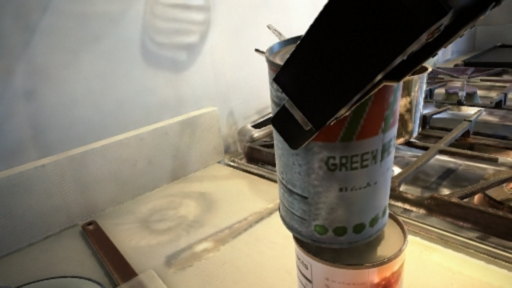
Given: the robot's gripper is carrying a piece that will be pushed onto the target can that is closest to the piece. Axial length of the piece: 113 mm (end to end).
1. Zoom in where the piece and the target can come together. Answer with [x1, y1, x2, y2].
[180, 38, 430, 288]
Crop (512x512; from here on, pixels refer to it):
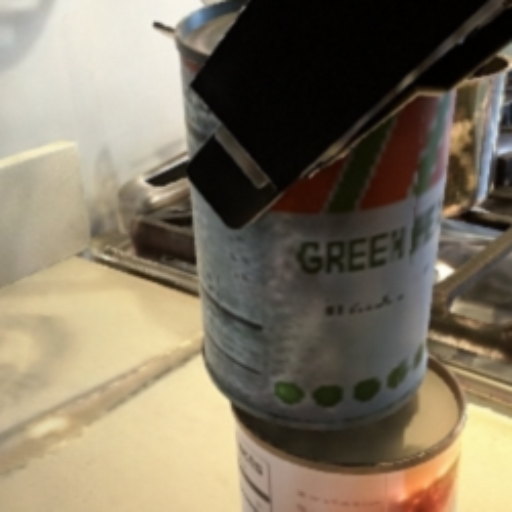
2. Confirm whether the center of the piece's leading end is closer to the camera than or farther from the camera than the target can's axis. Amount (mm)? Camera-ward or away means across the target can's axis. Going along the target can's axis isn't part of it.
Farther, 12.0 mm
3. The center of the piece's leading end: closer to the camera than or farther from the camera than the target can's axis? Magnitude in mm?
Farther, 12.0 mm
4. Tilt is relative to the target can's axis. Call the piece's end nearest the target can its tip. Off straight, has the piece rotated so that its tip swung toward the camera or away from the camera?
Away from the camera
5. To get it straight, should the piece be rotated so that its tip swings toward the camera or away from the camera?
Toward the camera
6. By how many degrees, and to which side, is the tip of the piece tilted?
2.2° to the left
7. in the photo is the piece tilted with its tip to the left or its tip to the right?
left
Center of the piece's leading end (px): (310, 347)
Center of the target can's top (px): (343, 388)
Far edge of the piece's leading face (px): (311, 283)
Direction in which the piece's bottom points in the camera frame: [0.10, 0.86, 0.50]
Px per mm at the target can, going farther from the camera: 1.8
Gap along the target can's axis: 8.1 mm
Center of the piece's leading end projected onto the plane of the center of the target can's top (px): (311, 367)
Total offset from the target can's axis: 15.8 mm
